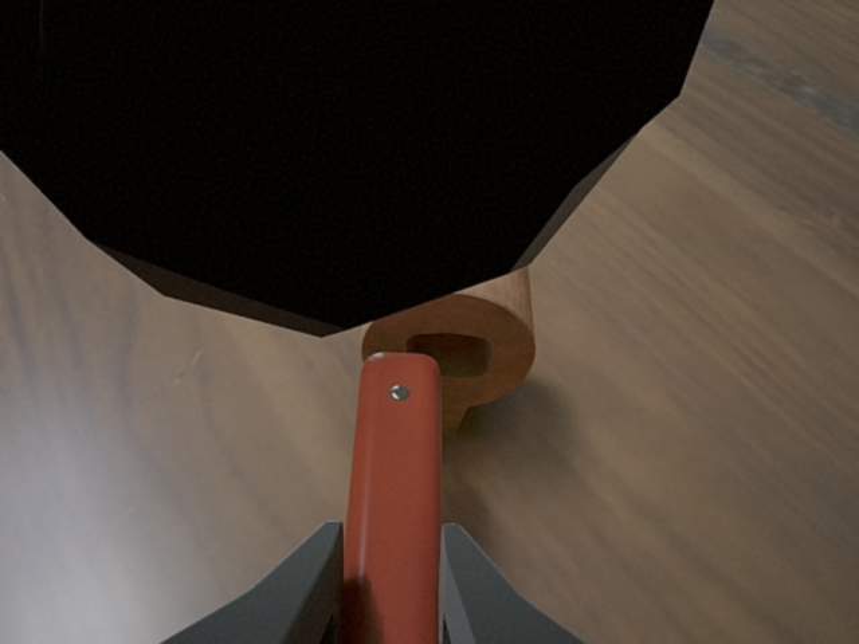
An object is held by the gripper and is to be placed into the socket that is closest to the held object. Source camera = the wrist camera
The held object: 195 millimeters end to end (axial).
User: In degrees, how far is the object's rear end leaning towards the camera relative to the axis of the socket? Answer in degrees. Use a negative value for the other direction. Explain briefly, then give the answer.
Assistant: If it were straight, the object would be seen about 49° from end-on
It's seen about 45° from end-on
Its rear end leans 49 - 45 = 4° towards the camera, so its leading end points away from the camera
Final answer: 4

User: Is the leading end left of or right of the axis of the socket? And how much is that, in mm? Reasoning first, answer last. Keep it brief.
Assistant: Leading end at [401, 362], socket at [447, 355]
Gap along the axis ≈ 6.4 mm
Pushed straight in, it lands at [403, 341]
Its miss has a component of 45.2 px left
Scale that way ≈ 4.43 px/mm
Offset = 45.2 / 4.43 = 10.2 mm
Final answer: 10.2 mm left

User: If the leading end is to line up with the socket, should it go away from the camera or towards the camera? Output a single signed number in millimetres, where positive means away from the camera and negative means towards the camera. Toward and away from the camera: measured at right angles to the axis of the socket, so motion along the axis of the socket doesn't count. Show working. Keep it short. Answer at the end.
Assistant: Leading end at [401, 362], socket at [447, 355]
Gap along the axis ≈ 6.4 mm
Pushed straight in, it lands at [403, 341]
Its miss has a component of 12.3 px towards the camera
Scale that way ≈ 2.99 px/mm
Offset = 12.3 / 2.99 = 4.1 mm
Final answer: 4.1

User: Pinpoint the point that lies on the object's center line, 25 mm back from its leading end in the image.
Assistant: [397, 454]

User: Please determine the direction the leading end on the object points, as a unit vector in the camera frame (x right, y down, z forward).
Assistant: [0.01, -0.67, 0.74]

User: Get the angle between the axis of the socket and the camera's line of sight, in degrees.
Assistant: 48

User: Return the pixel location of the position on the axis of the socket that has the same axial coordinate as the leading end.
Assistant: [447, 376]

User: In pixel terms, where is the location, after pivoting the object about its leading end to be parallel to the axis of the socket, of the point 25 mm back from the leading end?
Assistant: [394, 458]
